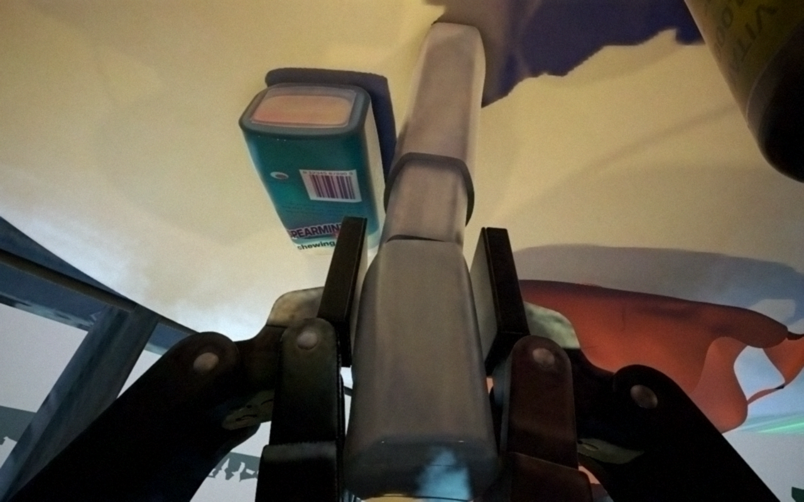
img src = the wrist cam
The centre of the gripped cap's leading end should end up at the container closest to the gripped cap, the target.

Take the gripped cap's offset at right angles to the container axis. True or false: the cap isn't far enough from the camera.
True

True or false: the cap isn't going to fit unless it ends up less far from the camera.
False

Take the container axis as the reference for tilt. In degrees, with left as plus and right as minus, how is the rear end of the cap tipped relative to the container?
-8°

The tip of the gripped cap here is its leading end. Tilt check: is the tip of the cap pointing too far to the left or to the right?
left

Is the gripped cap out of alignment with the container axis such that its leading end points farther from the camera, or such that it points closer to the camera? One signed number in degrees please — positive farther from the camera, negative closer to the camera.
13

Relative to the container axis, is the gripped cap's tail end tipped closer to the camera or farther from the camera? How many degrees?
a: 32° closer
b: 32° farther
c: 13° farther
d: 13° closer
d

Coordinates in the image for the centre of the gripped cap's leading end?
(414, 300)

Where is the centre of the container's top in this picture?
(416, 277)

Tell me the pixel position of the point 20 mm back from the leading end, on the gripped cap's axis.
(416, 369)

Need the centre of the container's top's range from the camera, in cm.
10.7 cm

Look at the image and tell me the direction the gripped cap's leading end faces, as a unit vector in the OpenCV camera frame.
[0.01, -0.70, 0.71]

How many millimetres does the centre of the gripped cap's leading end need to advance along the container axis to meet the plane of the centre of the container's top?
8.4 mm

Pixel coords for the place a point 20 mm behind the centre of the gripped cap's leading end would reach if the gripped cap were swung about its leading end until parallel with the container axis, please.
(402, 375)

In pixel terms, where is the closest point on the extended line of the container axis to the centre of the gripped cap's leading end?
(412, 303)

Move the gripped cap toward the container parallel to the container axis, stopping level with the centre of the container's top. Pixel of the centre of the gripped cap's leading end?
(419, 274)

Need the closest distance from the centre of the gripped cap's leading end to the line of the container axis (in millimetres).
2.1
